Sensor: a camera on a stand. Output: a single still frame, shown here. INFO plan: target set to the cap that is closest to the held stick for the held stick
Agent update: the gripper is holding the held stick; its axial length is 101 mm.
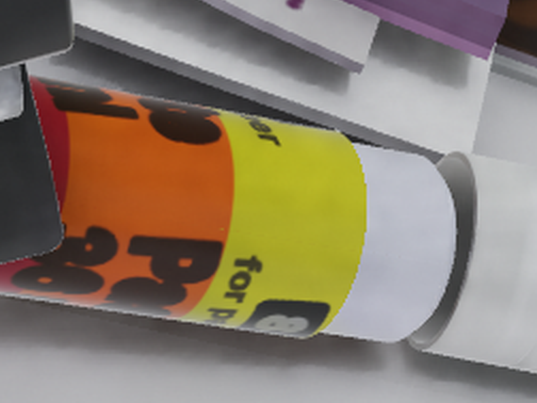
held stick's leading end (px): [413, 250]
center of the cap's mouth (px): [436, 250]
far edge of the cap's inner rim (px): [405, 244]
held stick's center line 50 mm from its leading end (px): [92, 197]
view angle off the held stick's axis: 60.4°
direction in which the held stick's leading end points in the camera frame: [0.85, 0.13, 0.50]
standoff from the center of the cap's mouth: 4.1 mm
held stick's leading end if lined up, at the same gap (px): [410, 244]
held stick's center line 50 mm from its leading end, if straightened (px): [74, 182]
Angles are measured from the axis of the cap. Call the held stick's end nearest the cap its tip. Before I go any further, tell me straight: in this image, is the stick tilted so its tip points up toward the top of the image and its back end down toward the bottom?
Yes
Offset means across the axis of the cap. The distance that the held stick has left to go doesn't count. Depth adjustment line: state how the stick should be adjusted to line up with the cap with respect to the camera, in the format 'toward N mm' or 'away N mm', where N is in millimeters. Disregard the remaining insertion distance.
away 1.9 mm
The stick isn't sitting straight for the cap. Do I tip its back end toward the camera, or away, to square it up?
Away
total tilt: 10.3°
